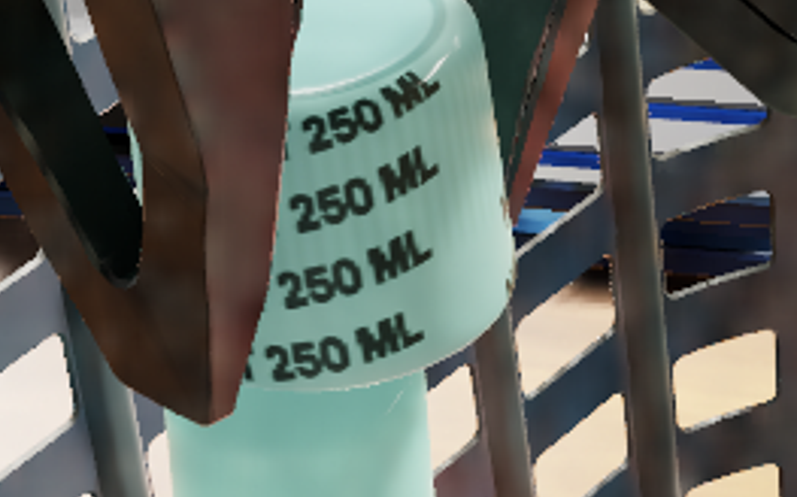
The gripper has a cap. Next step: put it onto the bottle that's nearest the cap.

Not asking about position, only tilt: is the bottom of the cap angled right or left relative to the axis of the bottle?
right
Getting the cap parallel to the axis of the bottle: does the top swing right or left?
right
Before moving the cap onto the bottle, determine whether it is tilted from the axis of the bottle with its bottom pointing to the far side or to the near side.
near side
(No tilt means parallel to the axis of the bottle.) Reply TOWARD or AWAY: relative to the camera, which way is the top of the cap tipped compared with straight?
AWAY
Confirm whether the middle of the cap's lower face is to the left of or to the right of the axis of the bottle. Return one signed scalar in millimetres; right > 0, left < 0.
4.5
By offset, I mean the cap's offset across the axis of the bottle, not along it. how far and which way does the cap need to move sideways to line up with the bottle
4.5 mm left
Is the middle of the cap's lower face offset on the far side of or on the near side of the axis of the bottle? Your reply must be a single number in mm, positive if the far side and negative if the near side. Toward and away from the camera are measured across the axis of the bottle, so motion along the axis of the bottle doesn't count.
1.8
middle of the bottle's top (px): [292, 366]
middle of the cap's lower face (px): [336, 301]
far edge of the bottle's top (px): [287, 294]
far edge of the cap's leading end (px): [328, 210]
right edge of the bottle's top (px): [423, 355]
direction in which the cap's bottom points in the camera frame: [0.14, 0.85, 0.51]
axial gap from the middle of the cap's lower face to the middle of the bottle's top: 5.6 mm
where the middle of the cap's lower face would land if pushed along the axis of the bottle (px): [340, 351]
